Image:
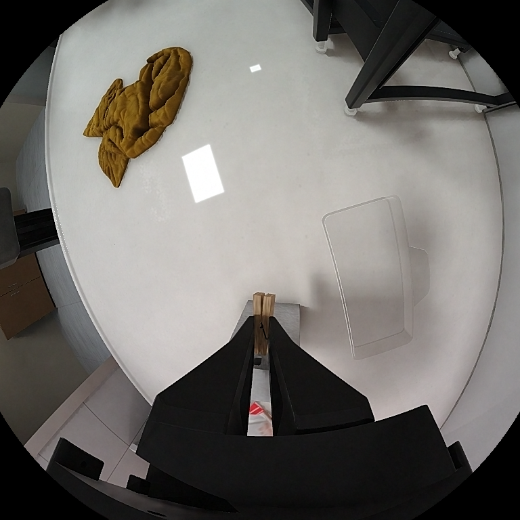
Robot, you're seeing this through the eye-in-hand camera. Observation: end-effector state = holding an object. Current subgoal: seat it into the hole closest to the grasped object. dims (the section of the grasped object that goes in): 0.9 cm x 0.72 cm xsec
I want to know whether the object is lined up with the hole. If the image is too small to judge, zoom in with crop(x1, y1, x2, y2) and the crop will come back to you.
crop(190, 290, 290, 390)
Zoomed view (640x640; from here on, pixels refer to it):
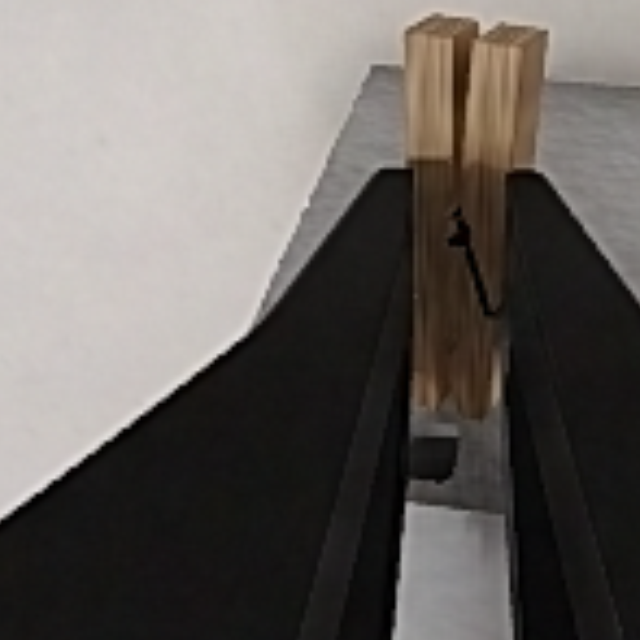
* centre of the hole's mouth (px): (406, 448)
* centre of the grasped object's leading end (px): (460, 399)
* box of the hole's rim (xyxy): [350, 415, 462, 482]
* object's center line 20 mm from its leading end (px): (469, 208)
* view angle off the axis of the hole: 45°
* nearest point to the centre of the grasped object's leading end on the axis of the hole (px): (406, 400)
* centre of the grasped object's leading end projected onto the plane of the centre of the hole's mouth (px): (459, 447)
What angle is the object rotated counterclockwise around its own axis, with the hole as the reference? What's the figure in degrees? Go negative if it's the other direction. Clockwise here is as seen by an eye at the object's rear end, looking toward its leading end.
-14
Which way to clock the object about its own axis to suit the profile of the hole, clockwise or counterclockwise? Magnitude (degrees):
14° counterclockwise
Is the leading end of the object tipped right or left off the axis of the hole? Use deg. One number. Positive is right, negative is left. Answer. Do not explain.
-1
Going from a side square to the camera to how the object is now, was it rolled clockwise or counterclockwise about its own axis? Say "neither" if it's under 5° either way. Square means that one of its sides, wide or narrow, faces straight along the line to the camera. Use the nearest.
clockwise
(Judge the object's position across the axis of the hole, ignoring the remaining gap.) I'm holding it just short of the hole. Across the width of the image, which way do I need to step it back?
To the left.
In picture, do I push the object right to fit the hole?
No
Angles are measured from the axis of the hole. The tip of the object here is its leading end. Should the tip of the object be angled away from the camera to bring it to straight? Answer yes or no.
yes
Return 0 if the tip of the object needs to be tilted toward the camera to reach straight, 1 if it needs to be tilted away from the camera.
1
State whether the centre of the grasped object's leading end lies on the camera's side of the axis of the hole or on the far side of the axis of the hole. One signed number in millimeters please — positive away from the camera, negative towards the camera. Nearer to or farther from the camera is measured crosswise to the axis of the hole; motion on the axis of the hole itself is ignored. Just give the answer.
0
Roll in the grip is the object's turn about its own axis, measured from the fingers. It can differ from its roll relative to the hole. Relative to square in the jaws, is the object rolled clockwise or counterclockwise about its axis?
clockwise
